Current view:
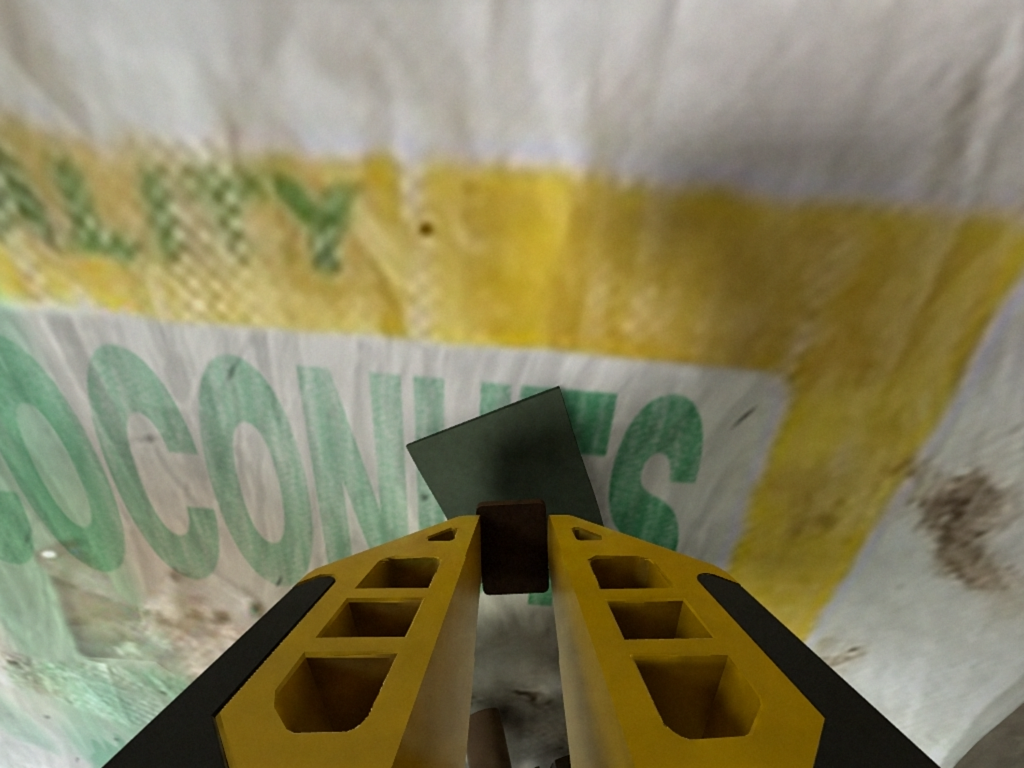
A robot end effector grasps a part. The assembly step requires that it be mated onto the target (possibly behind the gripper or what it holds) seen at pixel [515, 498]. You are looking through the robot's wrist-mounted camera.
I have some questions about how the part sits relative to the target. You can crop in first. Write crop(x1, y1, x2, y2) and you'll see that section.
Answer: crop(330, 250, 760, 680)
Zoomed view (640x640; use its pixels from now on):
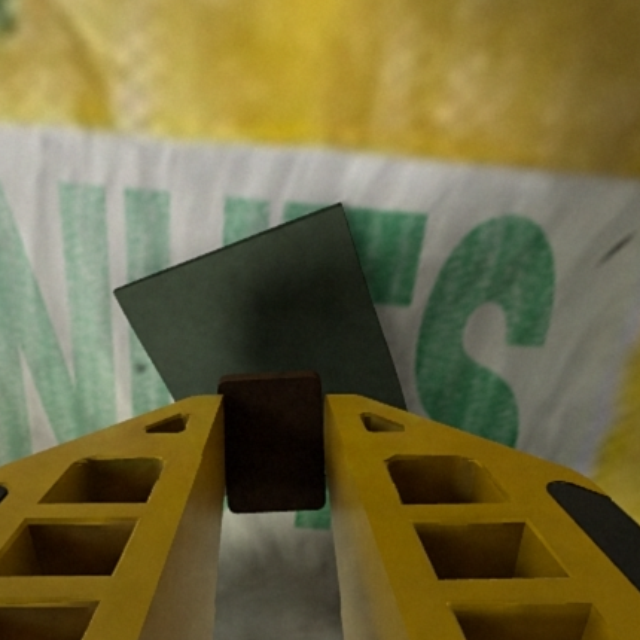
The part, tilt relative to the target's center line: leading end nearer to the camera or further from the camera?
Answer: Further
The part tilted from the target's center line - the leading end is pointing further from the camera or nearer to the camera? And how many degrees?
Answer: Further, 10°
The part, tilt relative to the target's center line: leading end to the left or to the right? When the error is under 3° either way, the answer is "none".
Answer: none
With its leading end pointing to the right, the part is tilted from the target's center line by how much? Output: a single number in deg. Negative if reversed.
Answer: -1
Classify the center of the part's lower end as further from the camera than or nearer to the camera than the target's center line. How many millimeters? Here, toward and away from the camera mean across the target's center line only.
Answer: Nearer, 6 mm
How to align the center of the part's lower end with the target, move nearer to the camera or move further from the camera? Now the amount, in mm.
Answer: Further, 6 mm
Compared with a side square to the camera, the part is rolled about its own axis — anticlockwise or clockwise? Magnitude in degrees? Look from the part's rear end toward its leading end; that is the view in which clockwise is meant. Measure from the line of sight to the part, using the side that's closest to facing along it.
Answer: Anticlockwise, 3°
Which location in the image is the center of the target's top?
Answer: (275, 369)
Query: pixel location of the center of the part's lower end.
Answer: (273, 439)
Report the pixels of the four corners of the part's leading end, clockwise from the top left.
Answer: (217, 374), (320, 369), (325, 501), (228, 506)
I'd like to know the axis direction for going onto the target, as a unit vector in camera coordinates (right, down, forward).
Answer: [0.02, -0.40, 0.92]
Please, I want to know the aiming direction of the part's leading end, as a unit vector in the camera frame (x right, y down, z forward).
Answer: [0.00, -0.22, 0.97]
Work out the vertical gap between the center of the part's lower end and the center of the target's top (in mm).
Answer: 24 mm
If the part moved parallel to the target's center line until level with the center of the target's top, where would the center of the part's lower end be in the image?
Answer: (275, 345)
